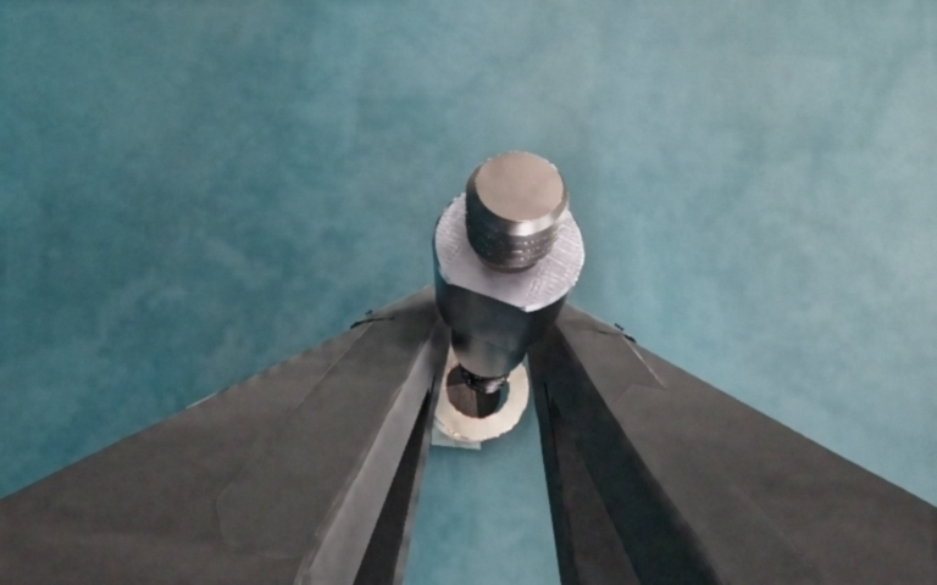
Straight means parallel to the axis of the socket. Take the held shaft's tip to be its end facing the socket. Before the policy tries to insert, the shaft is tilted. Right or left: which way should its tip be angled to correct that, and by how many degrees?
Left, 7 degrees
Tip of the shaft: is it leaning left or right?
Right.
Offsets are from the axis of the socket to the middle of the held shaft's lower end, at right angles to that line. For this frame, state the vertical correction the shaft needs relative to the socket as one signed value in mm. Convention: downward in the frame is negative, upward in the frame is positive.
-2.5 mm
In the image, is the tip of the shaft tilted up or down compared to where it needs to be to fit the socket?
down
